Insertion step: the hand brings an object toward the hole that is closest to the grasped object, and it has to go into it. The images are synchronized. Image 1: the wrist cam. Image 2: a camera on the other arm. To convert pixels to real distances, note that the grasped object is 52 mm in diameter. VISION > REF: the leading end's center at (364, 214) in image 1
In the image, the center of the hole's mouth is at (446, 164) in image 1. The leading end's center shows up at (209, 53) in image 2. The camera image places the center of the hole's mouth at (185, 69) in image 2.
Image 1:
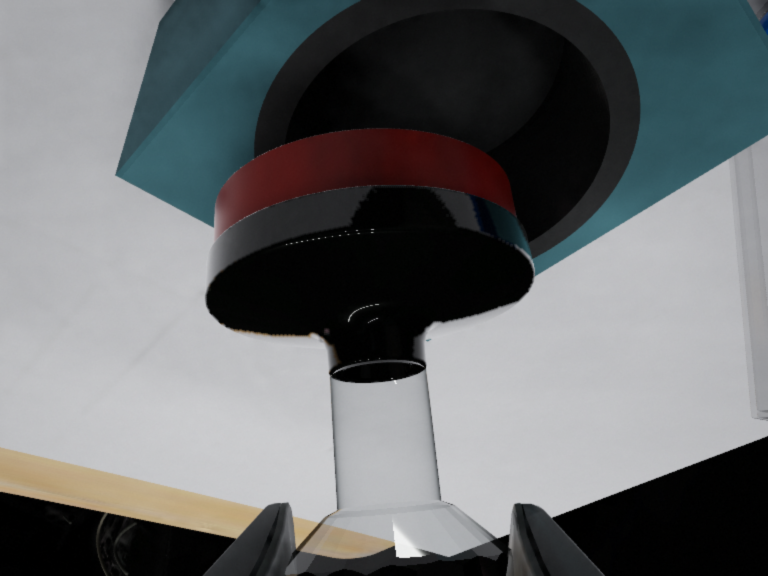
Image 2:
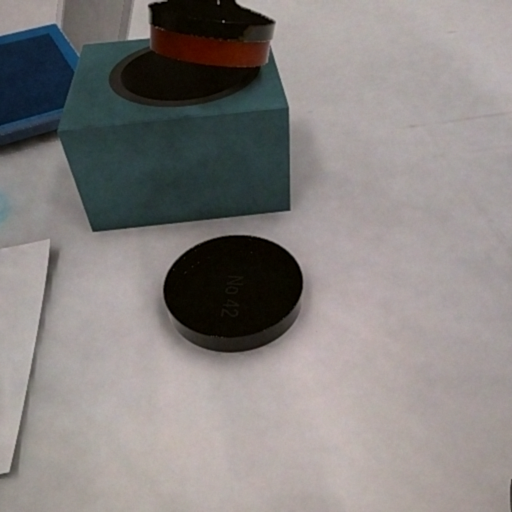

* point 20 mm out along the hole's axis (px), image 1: (463, 245)
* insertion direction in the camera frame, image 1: [-0.07, -0.77, 0.63]
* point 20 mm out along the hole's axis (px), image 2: (178, 23)
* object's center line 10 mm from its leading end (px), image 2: (211, 28)
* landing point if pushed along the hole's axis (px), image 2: (212, 76)
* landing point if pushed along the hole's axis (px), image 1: (361, 174)

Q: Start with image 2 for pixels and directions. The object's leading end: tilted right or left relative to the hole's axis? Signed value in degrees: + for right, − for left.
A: -12

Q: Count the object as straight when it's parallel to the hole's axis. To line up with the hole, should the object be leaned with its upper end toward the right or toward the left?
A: Its upper end should be leaned toward the left.

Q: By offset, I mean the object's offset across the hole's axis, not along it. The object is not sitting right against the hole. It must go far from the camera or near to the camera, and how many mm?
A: Far from the camera, by 10.3 mm.

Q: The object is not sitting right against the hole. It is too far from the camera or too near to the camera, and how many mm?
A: Too near to the camera, by 10.3 mm.

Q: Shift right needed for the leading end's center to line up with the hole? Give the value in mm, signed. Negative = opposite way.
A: -11.4

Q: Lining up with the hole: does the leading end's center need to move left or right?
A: left

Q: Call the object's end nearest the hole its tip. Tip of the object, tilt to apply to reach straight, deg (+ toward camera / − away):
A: -13°

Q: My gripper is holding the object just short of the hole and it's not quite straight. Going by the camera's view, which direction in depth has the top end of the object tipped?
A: Away from the camera
